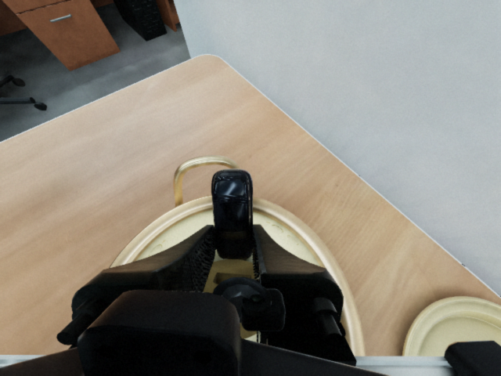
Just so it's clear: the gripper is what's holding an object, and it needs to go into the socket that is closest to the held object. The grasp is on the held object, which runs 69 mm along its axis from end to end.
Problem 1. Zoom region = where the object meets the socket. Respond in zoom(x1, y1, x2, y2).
zoom(150, 140, 340, 330)
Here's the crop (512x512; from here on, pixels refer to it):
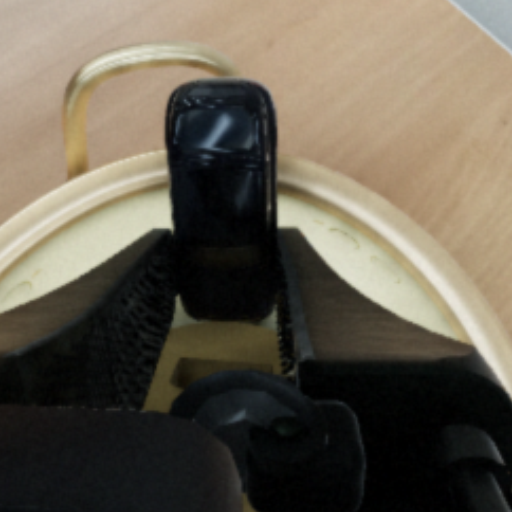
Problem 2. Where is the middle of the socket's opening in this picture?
(223, 376)
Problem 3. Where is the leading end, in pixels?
(230, 316)
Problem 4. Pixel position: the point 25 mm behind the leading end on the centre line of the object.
(227, 237)
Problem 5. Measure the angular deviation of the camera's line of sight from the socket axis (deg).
57
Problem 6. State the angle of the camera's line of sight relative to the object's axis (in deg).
52
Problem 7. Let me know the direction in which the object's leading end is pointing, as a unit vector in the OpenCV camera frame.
[0.01, 0.97, 0.25]
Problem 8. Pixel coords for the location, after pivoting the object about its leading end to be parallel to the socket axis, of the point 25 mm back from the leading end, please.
(237, 230)
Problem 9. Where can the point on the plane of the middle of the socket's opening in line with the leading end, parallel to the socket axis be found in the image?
(226, 376)
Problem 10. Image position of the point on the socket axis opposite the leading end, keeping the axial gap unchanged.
(228, 316)
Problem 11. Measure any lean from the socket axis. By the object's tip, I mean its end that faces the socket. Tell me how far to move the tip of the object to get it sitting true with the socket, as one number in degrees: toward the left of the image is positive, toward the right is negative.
6°
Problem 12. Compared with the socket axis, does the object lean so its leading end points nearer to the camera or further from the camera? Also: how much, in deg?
11° further
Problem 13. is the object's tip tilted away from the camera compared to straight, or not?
yes
